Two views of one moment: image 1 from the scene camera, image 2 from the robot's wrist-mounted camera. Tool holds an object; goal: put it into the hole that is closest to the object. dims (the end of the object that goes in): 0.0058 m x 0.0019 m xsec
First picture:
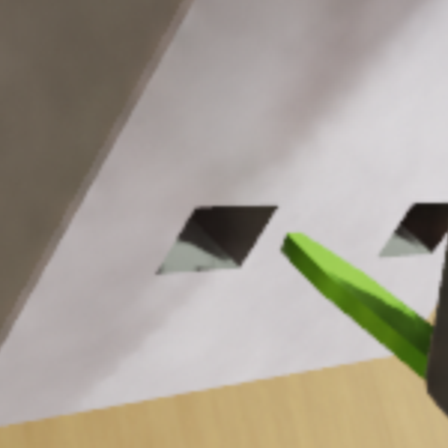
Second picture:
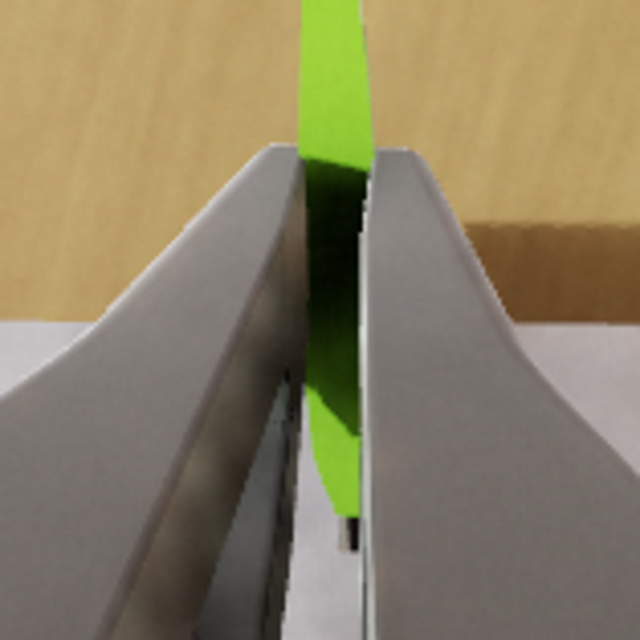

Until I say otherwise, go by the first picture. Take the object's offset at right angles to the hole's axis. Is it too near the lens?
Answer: No
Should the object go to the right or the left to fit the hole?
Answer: It should go to the left.
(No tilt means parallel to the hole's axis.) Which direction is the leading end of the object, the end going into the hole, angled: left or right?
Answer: left
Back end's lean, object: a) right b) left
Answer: a
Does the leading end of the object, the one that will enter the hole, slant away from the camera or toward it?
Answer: away
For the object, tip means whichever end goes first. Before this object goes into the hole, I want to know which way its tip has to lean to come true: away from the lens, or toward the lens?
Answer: Toward the lens
